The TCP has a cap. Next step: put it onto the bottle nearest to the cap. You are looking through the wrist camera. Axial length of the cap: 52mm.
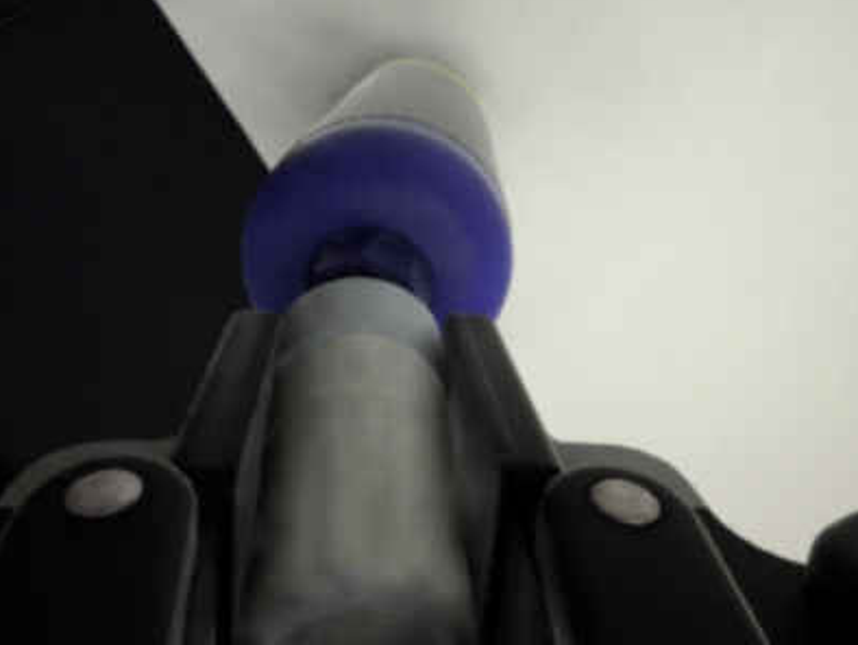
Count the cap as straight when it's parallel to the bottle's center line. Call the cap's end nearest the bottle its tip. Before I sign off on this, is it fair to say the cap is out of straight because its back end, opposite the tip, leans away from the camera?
No

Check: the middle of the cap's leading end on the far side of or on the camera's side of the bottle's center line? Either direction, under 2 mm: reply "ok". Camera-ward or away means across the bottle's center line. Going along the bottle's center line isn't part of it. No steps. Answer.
far side

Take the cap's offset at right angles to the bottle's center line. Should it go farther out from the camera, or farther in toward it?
Farther in toward the camera, 3.5 mm.

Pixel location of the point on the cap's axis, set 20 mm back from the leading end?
x=357, y=439

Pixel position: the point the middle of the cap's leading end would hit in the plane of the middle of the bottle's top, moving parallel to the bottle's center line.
x=361, y=341

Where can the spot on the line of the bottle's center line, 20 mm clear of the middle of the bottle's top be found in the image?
x=336, y=392

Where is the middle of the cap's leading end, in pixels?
x=357, y=356

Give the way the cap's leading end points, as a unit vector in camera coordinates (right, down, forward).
[-0.08, -0.31, 0.95]

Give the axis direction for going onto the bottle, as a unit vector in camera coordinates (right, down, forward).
[0.06, -0.32, 0.94]

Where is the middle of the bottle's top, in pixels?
x=358, y=318
